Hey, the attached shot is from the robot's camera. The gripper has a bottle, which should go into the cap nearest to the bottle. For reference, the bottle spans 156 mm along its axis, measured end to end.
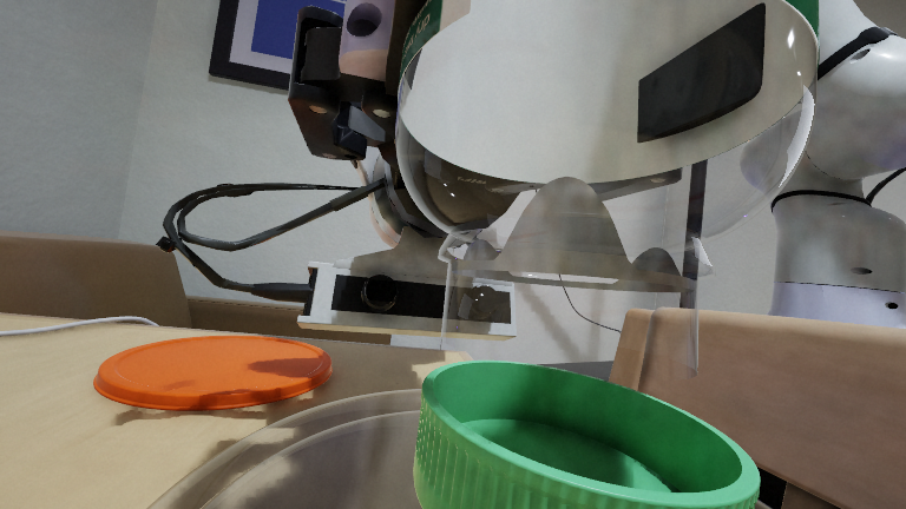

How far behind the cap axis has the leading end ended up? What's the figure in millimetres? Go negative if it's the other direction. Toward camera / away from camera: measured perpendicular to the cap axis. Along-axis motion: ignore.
3.5

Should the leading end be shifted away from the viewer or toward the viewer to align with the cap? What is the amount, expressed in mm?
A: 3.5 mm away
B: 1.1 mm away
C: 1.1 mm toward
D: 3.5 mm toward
D

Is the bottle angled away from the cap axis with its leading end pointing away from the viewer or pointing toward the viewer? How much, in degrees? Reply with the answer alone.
toward, 3°

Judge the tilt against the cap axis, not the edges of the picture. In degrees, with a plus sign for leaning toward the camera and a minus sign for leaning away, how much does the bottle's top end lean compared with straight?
-3°

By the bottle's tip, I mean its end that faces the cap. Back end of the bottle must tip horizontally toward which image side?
Right

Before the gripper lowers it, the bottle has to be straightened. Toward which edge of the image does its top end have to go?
Right
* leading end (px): (555, 348)
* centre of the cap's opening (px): (566, 405)
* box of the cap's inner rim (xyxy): [431, 363, 743, 499]
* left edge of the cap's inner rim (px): (440, 374)
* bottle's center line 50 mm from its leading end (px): (569, 130)
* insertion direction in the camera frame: [-0.13, 0.99, -0.03]
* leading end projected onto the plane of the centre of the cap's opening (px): (550, 396)
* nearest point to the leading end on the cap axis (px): (572, 355)
